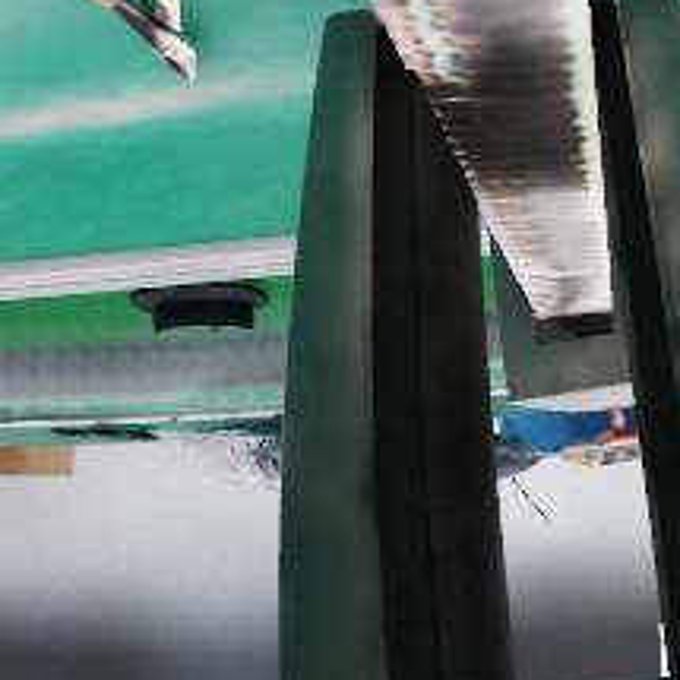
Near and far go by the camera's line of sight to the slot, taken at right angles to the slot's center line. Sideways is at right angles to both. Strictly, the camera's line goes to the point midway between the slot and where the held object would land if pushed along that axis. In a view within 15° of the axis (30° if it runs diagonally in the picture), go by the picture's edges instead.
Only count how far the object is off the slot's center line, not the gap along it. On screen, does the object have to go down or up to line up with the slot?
Down

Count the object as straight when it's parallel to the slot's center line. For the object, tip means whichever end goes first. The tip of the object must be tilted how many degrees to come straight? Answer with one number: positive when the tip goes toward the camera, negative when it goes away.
+8.5°

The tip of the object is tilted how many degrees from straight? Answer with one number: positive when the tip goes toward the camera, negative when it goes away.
-8.5°

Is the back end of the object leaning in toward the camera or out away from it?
toward

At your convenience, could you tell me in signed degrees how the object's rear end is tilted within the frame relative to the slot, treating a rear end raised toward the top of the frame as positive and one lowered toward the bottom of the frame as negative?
+9.8°

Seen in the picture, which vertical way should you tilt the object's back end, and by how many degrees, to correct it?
Down, 9.8°
